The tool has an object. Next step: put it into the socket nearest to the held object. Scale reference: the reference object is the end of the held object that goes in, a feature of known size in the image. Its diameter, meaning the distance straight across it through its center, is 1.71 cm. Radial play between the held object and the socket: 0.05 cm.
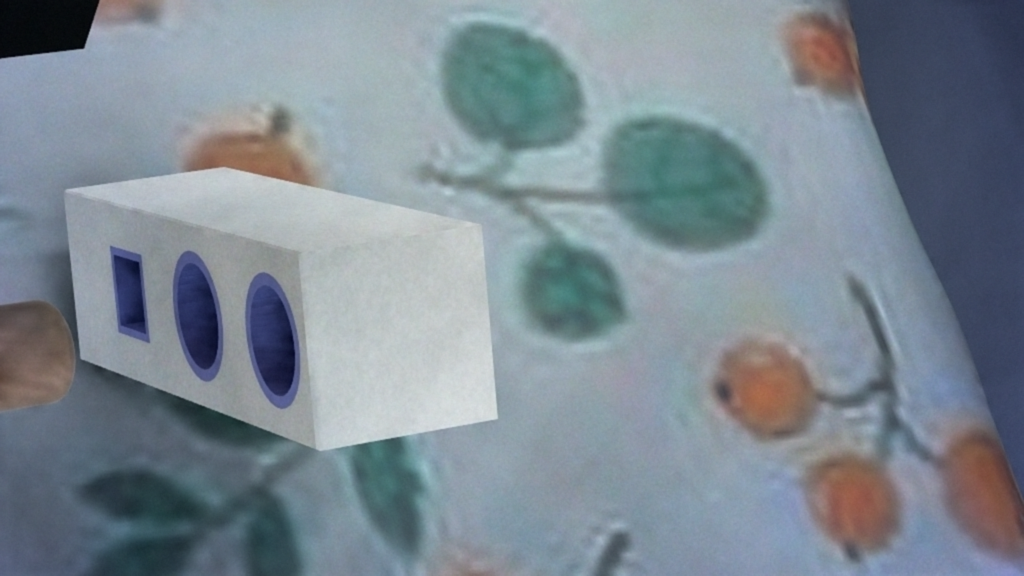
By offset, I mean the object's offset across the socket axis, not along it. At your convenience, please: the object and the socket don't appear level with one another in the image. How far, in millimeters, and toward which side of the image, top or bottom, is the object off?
Toward the bottom, 1.7 mm
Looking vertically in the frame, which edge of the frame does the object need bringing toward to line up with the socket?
The top edge
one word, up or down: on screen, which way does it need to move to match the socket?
up
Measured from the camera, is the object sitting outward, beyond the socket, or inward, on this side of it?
Inward
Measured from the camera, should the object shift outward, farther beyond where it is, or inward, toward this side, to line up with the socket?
Outward
